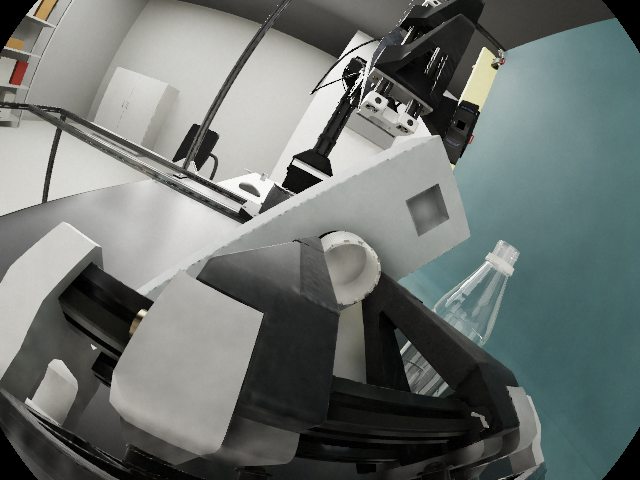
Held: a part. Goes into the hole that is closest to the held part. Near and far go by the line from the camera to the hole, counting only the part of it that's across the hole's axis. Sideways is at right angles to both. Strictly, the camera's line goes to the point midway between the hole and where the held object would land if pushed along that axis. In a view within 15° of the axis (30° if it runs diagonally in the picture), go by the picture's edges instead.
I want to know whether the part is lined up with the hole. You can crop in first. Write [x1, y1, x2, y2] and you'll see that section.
[290, 180, 410, 300]
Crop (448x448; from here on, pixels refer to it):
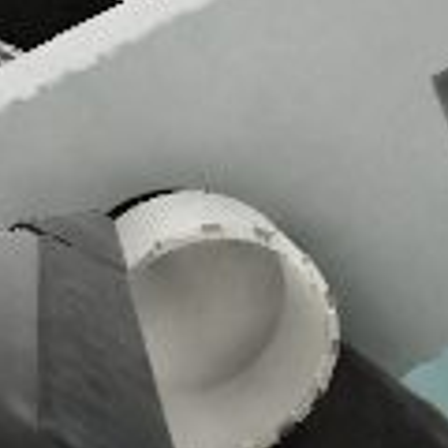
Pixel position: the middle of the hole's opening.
[172, 298]
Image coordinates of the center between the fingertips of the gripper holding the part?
[201, 291]
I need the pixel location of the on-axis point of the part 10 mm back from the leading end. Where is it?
[200, 325]
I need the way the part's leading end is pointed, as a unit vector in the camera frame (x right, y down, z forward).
[-0.13, -0.29, 0.95]
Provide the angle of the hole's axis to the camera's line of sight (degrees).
24
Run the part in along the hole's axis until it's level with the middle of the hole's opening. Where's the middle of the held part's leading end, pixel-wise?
[180, 289]
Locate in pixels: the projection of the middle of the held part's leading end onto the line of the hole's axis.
[176, 306]
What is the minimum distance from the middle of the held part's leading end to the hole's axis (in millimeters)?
1.6
